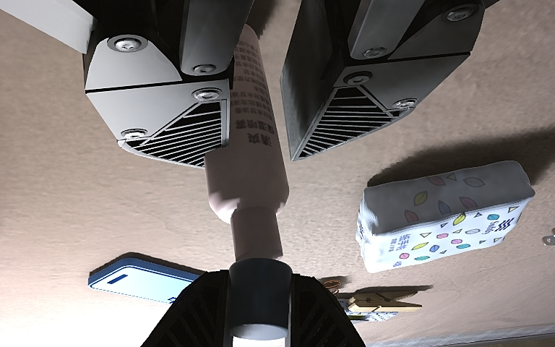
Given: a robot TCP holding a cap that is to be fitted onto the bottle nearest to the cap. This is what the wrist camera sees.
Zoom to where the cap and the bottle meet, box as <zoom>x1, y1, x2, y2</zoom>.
<zoom>200, 197, 350, 347</zoom>
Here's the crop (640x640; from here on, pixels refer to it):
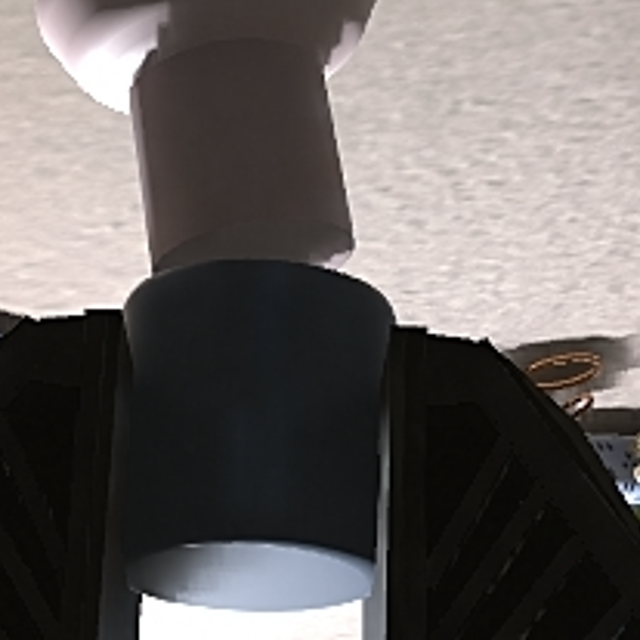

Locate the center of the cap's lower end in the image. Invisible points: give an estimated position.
(260, 305)

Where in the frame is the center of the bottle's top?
(254, 261)

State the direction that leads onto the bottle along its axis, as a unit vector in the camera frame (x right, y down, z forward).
[-0.17, -0.84, 0.51]

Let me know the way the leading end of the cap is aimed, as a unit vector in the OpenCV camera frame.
[0.03, -0.85, 0.53]

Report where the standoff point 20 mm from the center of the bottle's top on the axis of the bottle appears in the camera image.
(314, 620)

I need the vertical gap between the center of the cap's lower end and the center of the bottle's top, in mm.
2.8

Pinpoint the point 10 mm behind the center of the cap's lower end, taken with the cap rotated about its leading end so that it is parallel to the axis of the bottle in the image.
(290, 481)

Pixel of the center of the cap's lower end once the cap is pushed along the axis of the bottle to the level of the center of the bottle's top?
(252, 258)
